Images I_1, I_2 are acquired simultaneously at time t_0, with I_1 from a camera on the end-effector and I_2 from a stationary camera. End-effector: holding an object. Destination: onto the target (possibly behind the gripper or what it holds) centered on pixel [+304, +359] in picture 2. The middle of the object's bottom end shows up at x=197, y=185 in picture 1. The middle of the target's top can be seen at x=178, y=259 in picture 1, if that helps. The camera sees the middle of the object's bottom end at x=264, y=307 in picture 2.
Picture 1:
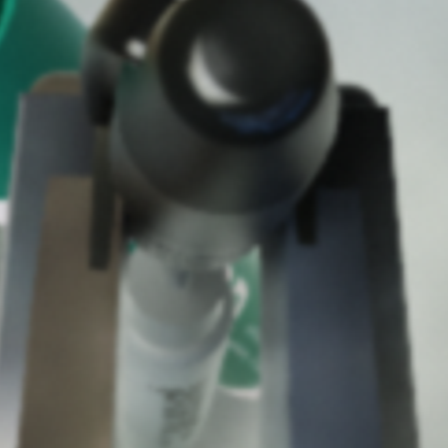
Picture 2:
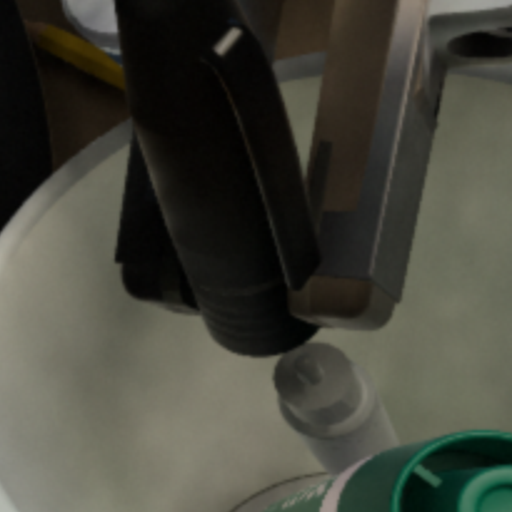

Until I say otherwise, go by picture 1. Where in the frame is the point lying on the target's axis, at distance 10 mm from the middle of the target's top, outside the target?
x=177, y=262

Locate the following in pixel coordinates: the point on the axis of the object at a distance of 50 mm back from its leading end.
x=242, y=52

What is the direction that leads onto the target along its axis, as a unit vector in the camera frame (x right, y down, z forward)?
[-0.03, 0.09, 1.00]

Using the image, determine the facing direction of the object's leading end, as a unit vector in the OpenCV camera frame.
[-0.06, 0.17, 0.98]

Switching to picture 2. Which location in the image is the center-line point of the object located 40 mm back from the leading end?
x=190, y=62

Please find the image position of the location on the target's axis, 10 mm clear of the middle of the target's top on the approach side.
x=298, y=314

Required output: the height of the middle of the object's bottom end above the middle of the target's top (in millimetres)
19.9 mm

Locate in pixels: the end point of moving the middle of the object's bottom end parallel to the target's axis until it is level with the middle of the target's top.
x=280, y=398

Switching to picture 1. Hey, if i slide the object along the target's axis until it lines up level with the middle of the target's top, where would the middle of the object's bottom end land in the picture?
x=196, y=190

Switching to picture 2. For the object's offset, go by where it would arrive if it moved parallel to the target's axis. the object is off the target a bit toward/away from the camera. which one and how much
toward, 5.1 mm

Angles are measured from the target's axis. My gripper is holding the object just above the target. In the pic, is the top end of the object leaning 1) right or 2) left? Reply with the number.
2

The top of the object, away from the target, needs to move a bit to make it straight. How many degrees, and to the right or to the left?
3.1° to the right

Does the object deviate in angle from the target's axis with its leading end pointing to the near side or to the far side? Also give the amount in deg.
Far side, 4.2 degrees

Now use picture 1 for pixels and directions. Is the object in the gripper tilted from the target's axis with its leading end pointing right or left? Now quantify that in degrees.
Left, 1.6 degrees
